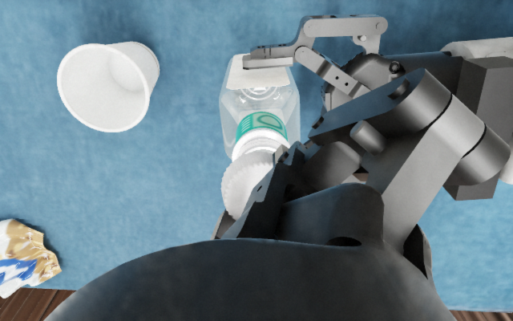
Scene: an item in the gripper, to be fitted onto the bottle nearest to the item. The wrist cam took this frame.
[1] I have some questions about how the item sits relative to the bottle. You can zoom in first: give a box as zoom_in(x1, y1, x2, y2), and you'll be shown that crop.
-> zoom_in(200, 90, 340, 230)
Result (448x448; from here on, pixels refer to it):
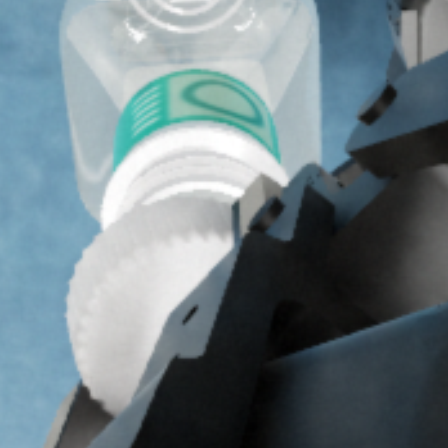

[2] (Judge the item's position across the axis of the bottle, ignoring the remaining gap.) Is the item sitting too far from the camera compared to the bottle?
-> No

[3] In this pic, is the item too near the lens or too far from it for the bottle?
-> Too near

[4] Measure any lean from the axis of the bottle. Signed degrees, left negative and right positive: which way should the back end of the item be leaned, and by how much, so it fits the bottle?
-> -11°

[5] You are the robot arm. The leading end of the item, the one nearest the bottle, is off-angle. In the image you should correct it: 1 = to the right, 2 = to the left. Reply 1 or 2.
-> 1
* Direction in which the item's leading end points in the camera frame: [-0.19, -0.41, 0.89]
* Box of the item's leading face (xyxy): [65, 193, 290, 395]
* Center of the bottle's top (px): (201, 256)
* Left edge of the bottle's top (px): (116, 258)

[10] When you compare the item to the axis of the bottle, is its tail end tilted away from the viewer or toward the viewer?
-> Toward
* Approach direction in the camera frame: [0.00, -0.47, 0.88]
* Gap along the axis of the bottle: 22.1 mm
